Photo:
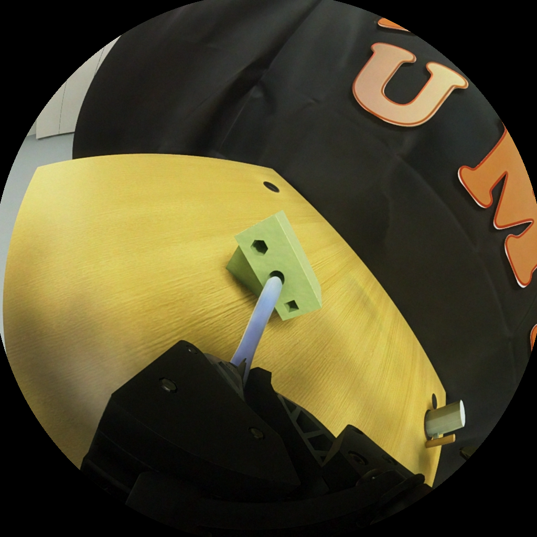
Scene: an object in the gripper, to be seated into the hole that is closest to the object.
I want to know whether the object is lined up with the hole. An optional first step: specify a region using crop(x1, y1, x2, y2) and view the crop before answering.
crop(210, 220, 310, 320)
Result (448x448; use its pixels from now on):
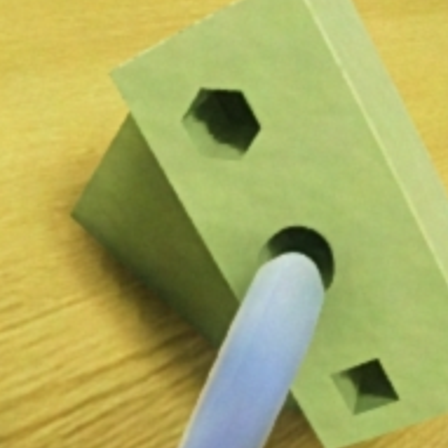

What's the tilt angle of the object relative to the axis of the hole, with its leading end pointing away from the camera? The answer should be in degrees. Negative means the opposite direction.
-8

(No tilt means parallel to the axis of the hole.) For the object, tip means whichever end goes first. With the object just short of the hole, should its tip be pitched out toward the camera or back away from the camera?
Back away from the camera

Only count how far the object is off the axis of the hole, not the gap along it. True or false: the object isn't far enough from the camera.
True

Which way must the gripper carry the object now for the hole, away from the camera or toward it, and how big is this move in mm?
Away from the camera, 2.4 mm.
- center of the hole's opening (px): (296, 263)
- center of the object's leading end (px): (294, 277)
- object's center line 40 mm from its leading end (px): (240, 406)
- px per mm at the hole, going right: 4.6
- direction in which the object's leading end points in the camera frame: [0.25, -0.48, 0.84]
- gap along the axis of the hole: 10.9 mm
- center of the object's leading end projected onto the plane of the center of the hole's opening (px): (303, 255)
